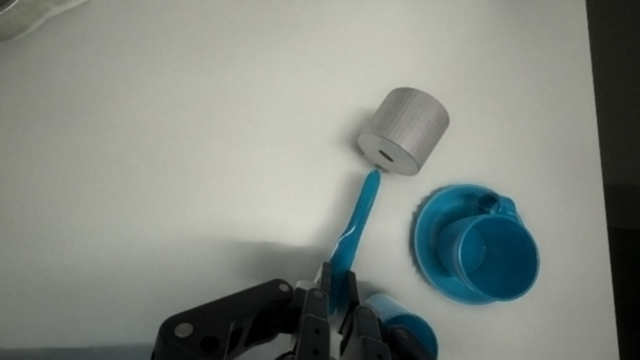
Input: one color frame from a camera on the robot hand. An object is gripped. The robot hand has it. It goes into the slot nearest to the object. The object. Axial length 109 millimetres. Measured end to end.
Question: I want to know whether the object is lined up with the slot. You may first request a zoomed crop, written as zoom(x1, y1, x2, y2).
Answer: zoom(330, 110, 430, 210)
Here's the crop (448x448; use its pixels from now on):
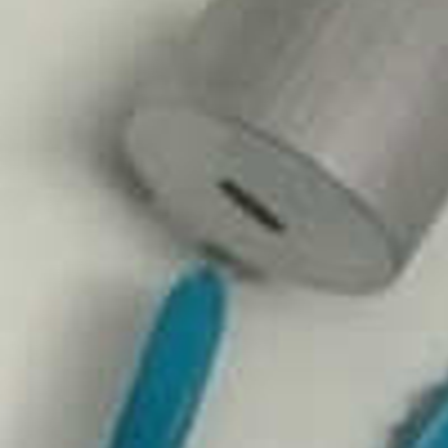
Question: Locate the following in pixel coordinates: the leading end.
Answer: (209,270)
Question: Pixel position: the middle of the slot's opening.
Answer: (251,206)
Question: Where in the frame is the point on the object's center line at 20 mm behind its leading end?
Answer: (169,378)
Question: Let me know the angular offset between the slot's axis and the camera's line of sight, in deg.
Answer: 68
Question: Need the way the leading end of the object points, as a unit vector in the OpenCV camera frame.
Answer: [0.38, -0.91, 0.18]
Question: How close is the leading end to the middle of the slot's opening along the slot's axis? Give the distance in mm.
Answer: 12.2 mm
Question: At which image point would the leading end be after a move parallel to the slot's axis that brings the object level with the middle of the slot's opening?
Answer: (248,214)
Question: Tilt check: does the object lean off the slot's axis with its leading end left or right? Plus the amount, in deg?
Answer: 13° left
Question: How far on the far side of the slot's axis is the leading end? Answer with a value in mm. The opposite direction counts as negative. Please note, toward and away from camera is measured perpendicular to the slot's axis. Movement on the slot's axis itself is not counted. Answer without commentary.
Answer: 3.7
